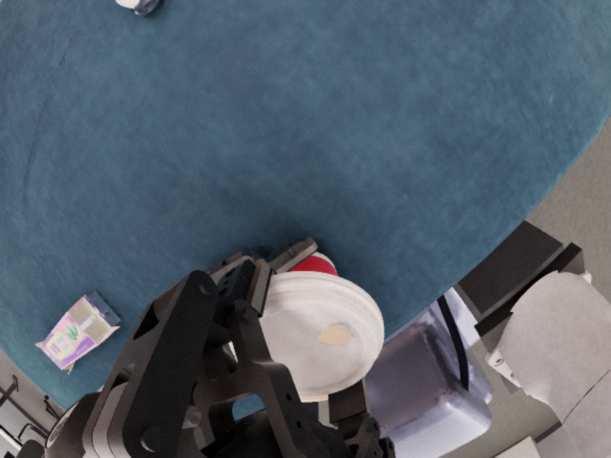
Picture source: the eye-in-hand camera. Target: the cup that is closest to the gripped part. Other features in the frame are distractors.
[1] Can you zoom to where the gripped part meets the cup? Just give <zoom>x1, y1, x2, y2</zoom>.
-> <zoom>140, 98, 500, 458</zoom>
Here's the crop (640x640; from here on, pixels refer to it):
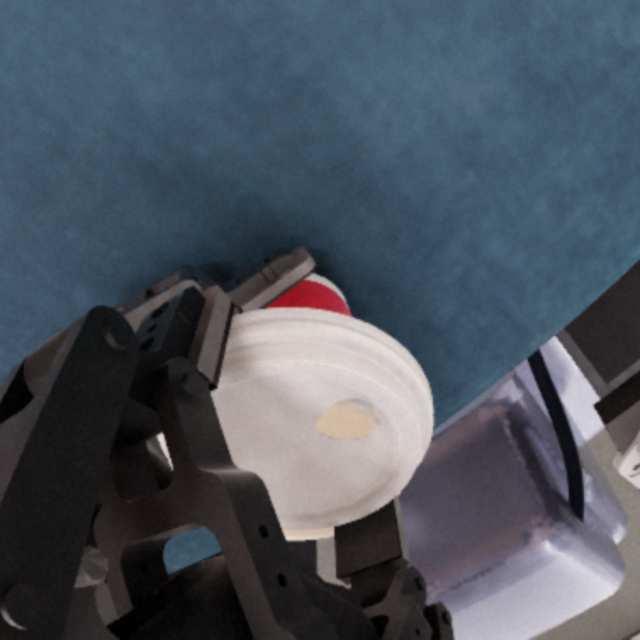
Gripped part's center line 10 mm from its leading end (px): (292, 449)
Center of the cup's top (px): (292, 479)
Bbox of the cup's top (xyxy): [179, 393, 407, 541]

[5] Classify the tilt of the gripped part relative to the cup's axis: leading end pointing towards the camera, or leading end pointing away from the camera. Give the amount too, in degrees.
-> Towards, 1.4°

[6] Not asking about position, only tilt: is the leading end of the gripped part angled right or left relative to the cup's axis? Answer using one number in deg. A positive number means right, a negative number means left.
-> +0.1
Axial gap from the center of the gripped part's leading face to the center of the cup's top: 5 mm
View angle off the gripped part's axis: 44.5°
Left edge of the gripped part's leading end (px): (156, 415)
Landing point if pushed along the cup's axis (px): (293, 413)
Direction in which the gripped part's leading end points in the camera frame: [0.03, -0.38, 0.92]

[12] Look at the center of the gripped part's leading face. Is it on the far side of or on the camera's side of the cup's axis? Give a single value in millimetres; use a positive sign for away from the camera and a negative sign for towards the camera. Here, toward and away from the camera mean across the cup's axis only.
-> -31
